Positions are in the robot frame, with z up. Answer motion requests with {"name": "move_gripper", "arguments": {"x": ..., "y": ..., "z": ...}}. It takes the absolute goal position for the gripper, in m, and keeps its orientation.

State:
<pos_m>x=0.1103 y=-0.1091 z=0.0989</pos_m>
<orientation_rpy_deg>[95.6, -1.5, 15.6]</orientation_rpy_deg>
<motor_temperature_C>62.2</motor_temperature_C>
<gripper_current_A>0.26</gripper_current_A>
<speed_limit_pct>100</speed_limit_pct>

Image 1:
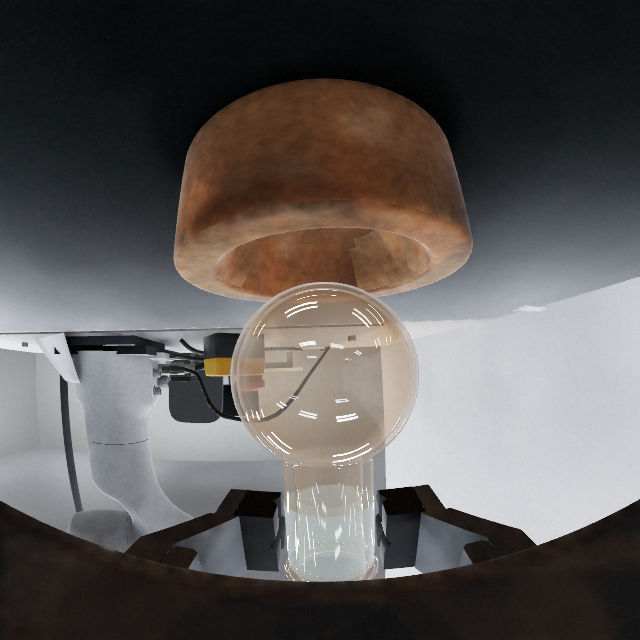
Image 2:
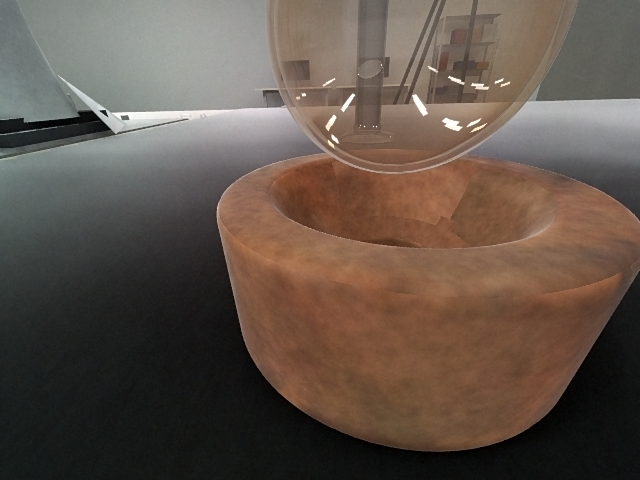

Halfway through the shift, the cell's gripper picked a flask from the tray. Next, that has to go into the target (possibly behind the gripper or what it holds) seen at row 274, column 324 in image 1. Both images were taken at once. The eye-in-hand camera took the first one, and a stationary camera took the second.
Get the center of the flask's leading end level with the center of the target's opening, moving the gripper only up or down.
{"name": "move_gripper", "arguments": {"x": 0.1103, "y": -0.1091, "z": 0.0964}}
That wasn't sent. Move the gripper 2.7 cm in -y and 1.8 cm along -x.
{"name": "move_gripper", "arguments": {"x": 0.0923, "y": -0.1361, "z": 0.0989}}
